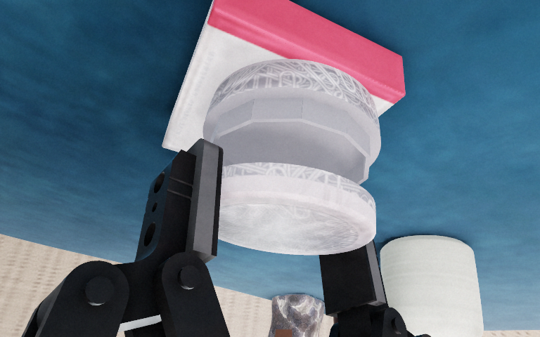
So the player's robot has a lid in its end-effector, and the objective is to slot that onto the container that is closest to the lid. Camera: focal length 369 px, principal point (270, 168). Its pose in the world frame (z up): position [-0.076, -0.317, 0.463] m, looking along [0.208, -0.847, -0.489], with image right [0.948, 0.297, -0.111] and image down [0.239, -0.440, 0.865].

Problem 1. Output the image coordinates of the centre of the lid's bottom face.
(283, 204)
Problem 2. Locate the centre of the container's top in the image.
(287, 167)
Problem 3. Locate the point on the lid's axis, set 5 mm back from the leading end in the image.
(281, 218)
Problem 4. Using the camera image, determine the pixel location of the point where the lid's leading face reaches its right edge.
(372, 214)
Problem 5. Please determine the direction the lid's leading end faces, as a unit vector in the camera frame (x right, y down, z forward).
[0.12, -0.89, 0.45]
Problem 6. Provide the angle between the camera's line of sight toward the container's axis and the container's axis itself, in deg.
60°
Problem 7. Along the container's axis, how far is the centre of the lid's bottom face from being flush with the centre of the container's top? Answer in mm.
10.5 mm
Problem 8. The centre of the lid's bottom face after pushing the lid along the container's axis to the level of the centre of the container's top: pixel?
(285, 178)
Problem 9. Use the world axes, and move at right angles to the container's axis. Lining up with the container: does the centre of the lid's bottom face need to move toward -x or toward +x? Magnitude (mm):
-x, 2.0 mm
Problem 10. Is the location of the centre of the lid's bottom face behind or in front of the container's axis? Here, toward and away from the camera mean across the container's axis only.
Behind
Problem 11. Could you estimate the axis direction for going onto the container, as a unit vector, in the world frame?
[0.00, 0.00, -1.00]
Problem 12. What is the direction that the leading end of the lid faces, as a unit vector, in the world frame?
[-0.01, 0.05, -1.00]
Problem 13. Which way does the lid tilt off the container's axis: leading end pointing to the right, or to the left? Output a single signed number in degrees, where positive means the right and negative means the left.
0
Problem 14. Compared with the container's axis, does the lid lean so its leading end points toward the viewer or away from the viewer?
Toward
